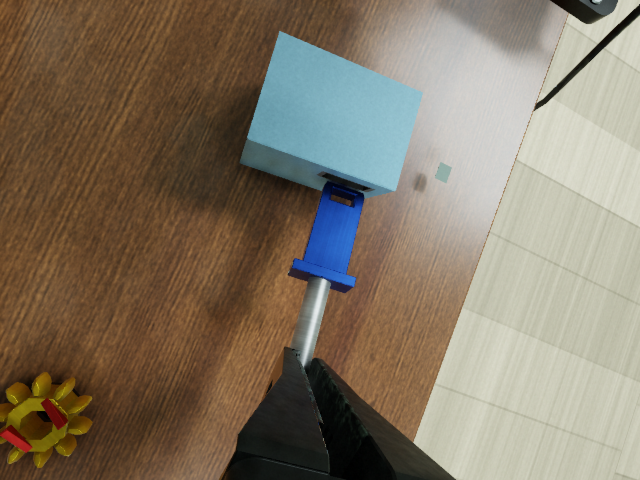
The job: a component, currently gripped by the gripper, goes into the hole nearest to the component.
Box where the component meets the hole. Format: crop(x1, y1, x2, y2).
crop(250, 130, 430, 310)
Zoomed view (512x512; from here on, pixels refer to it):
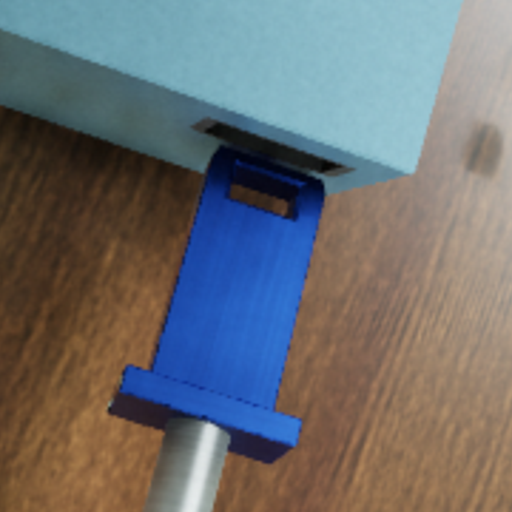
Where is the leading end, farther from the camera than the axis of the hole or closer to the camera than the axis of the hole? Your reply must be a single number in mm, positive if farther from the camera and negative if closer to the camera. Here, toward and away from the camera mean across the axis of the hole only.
6.9
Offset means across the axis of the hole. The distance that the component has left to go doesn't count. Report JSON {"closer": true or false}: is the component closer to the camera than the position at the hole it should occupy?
{"closer": false}
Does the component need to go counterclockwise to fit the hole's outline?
No
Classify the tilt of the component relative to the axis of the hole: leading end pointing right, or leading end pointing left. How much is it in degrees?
1 degree left
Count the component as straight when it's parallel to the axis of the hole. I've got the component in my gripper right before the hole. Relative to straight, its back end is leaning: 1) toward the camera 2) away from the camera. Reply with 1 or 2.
1
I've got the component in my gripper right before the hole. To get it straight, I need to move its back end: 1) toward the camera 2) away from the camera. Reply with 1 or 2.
2
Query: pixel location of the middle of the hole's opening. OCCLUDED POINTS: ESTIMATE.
[272, 148]
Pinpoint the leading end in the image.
[267, 169]
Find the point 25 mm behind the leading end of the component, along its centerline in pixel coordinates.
[232, 301]
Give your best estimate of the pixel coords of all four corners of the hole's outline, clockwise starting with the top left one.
[202, 131], [218, 122], [343, 166], [322, 173]
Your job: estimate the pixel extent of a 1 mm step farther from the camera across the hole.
1.3
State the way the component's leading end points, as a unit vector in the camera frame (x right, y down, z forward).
[0.25, -0.89, 0.37]
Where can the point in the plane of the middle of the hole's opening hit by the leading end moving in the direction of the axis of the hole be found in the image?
[270, 157]
